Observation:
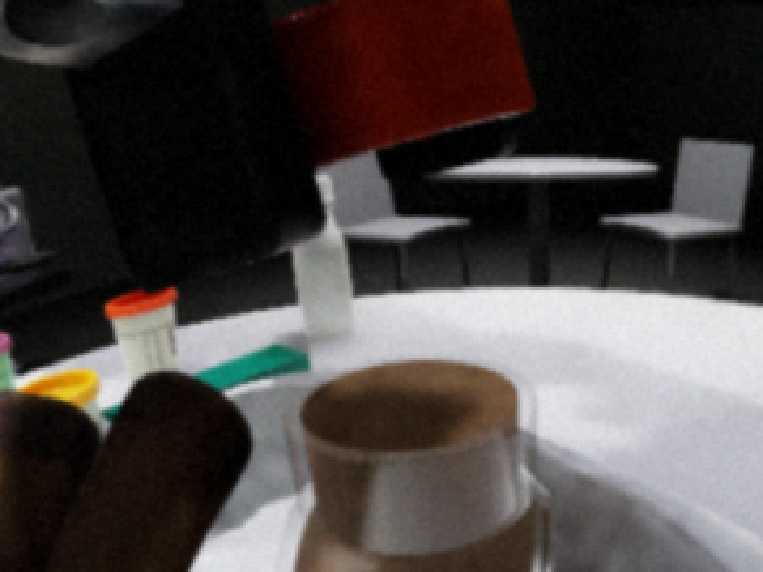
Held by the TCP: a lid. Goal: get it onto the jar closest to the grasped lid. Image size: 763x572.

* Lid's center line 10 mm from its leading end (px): (341, 79)
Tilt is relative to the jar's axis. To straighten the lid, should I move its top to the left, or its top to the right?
Top to the right
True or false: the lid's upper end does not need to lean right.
false
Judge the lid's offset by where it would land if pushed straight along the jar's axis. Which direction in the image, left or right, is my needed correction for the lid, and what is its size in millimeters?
Right, 3.6 mm
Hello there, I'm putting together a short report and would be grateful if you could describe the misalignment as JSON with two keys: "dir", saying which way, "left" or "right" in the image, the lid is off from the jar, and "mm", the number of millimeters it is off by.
{"dir": "left", "mm": 3.6}
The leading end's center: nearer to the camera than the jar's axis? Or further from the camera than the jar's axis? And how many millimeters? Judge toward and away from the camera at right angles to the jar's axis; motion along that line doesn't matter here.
5.9 mm nearer
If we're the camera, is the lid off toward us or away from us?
toward us
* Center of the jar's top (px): (409, 397)
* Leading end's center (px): (362, 154)
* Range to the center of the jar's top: 9.8 cm
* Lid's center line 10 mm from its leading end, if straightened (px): (358, 75)
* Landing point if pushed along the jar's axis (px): (385, 416)
